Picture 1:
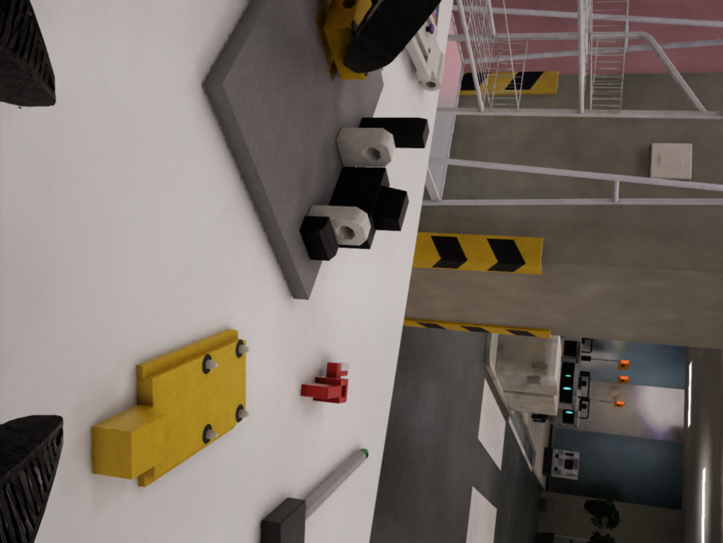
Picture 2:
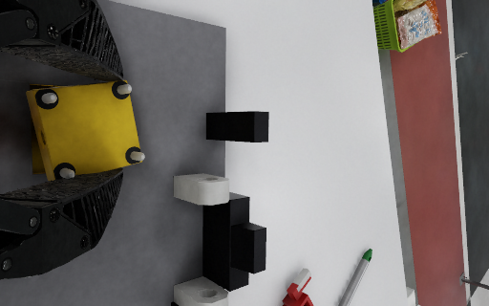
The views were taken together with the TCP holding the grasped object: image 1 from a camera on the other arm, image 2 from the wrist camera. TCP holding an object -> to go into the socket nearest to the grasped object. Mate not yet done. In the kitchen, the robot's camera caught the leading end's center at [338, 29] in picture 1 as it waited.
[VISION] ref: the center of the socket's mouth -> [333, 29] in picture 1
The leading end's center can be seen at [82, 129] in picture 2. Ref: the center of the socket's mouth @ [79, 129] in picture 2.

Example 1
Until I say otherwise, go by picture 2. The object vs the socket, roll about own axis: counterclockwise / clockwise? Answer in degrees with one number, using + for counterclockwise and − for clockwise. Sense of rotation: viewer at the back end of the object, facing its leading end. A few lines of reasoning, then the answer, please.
Across its leading end, its midline runs from [73, 87] to [91, 169]
Matched to the socket, that would run from [81, 87] to [83, 170]
So it's rolled about 11° counterclockwise
So: 11
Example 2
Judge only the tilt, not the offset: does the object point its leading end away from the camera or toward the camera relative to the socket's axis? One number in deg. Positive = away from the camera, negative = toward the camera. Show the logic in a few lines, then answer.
If it were straight, the object would be seen about 16° from end-on
It's seen about 16° from end-on
Its back end leans 16 - 16 = 0°
So: 0
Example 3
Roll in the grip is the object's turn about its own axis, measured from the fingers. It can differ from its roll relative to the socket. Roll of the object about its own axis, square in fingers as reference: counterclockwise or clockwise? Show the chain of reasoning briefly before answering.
Across its leading end, its midline runs from [73, 87] to [91, 169]
Square in the fingers, that would run from [82, 87] to [82, 170]
So it's rolled about 12° counterclockwise
So: Counterclockwise
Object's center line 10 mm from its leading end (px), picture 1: [353, 29]
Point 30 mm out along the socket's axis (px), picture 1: [376, 27]
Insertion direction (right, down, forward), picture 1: [-0.95, -0.06, 0.30]
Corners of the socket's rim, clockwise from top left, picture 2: [28, 82], [121, 89], [122, 169], [32, 175]
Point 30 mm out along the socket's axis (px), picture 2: [97, 130]
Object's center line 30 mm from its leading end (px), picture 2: [101, 129]
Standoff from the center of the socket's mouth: 3.5 mm
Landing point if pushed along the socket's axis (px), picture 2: [80, 129]
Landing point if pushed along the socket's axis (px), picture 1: [333, 29]
